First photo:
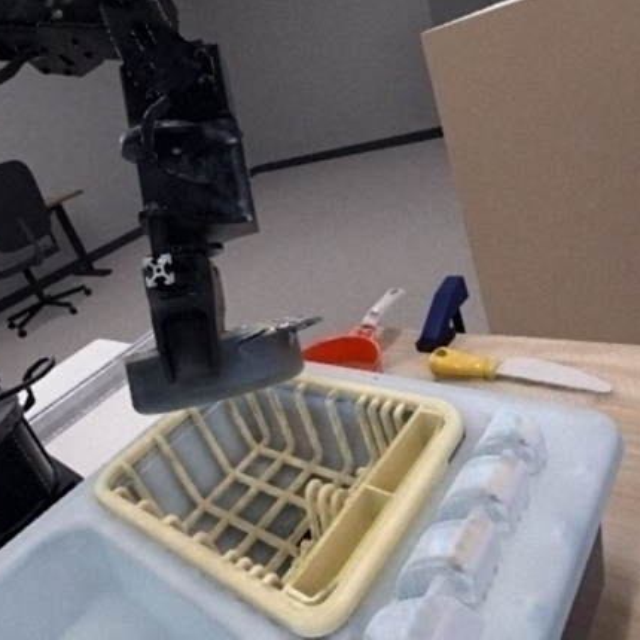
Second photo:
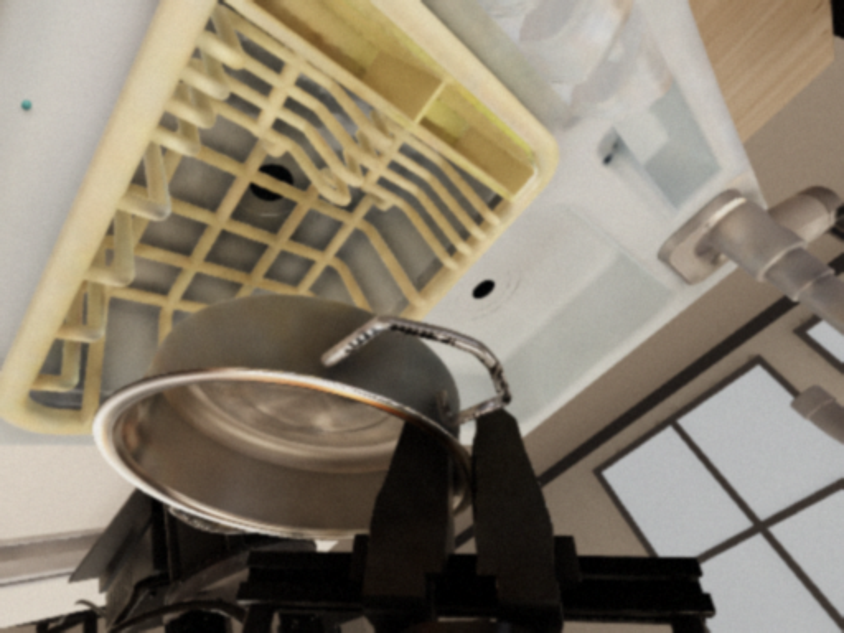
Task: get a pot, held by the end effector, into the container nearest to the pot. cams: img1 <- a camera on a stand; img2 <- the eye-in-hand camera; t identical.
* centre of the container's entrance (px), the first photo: [261, 447]
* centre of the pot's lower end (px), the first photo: [223, 393]
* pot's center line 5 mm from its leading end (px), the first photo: [221, 384]
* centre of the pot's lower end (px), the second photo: [316, 388]
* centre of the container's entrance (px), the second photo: [295, 289]
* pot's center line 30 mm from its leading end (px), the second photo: [294, 479]
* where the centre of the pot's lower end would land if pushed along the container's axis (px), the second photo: [289, 307]
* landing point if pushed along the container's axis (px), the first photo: [248, 447]
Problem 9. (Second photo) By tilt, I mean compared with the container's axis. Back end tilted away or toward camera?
toward
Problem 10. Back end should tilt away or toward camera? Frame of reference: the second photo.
away
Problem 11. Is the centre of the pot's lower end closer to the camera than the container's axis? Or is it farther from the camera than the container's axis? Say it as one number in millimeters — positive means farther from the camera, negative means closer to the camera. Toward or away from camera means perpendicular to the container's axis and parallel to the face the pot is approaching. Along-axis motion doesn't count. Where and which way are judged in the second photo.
8
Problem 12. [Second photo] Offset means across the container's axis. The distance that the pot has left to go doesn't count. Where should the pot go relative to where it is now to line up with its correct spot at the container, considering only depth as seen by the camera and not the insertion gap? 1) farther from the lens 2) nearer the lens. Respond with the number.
2
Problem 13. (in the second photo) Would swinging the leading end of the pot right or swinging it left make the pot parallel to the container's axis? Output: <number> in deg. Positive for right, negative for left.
-26.5
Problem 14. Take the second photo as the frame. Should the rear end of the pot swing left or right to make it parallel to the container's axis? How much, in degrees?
right, 26.5°
